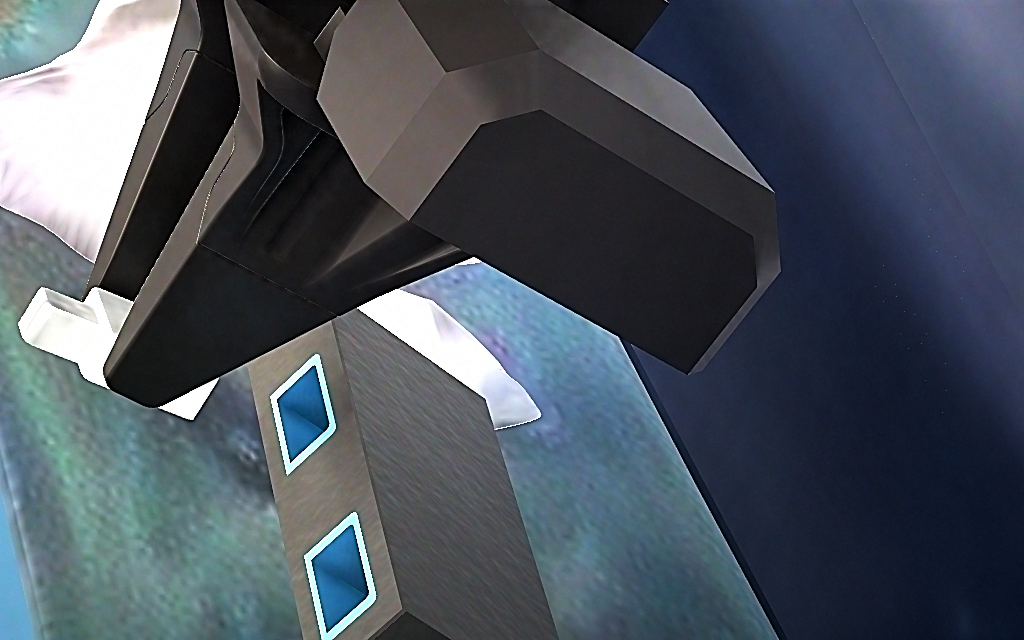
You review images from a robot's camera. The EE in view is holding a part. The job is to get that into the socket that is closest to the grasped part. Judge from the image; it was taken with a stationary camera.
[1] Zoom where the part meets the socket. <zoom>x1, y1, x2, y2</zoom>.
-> <zoom>0, 150, 490, 640</zoom>
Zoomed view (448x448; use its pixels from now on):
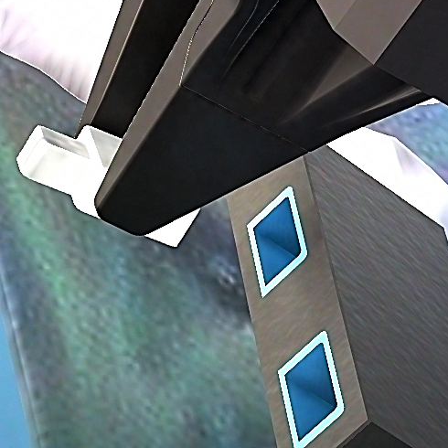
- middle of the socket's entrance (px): x=276, y=240
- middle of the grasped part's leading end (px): x=181, y=205
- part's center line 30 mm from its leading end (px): x=39, y=148
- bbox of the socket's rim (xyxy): [252, 194, 301, 286]
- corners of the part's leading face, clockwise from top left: x=184, y=162, x=203, y=210, x=178, y=248, x=160, y=200
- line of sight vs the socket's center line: 60 degrees
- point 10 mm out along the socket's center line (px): x=238, y=214
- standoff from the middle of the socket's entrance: 22 mm
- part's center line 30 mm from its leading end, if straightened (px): x=57, y=122
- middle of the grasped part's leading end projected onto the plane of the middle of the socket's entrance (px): x=268, y=262
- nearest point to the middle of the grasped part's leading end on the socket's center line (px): x=190, y=182

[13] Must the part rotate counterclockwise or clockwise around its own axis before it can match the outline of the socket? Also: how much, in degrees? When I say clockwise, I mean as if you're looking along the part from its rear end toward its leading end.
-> clockwise, 7 degrees

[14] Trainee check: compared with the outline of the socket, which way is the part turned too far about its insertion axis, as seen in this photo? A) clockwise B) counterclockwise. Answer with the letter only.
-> B

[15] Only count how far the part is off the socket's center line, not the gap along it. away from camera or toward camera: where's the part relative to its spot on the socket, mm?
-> toward camera, 2 mm

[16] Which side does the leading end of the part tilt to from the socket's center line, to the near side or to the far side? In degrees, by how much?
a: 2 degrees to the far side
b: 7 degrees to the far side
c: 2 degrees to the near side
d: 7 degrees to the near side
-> c

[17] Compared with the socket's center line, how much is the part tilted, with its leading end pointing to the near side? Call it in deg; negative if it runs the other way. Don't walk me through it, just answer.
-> 2

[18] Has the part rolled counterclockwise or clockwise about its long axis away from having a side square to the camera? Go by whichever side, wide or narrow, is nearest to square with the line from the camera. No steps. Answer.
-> clockwise

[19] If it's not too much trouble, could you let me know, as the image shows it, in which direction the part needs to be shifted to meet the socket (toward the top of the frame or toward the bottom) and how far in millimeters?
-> Toward the top of the frame, 4 mm

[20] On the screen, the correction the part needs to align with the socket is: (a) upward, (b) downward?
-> (a) upward
